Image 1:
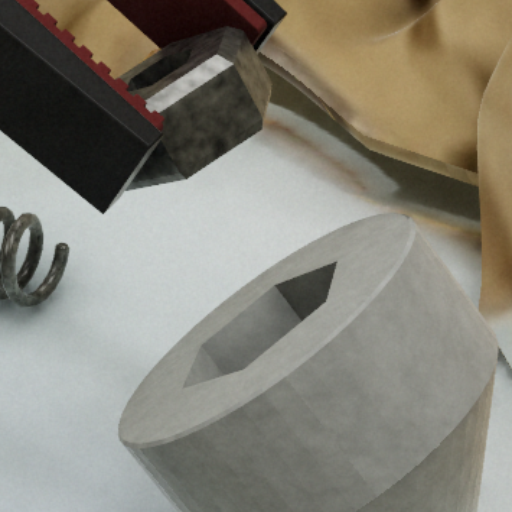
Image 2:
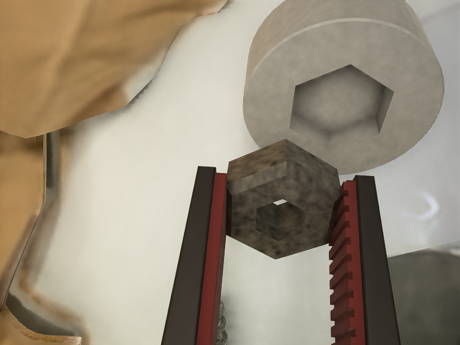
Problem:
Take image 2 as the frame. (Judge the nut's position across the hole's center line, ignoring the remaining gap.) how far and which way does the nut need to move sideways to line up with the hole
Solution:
20 mm right
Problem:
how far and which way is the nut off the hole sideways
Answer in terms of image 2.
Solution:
20 mm left
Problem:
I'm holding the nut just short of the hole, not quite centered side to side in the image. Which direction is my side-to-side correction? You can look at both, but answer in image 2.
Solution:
Rightward.
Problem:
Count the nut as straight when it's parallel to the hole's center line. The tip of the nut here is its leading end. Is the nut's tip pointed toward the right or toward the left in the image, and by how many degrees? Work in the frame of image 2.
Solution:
Toward the left, 2°
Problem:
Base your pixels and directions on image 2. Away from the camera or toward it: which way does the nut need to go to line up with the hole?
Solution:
toward
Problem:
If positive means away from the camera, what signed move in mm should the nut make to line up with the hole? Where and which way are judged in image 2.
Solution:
-2 mm
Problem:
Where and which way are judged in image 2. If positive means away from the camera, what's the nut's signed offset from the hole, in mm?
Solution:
+2 mm
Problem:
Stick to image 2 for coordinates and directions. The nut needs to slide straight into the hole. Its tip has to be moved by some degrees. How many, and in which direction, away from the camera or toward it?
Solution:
11 degrees, toward the camera.
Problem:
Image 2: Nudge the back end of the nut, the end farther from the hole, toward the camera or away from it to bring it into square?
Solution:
Away from it
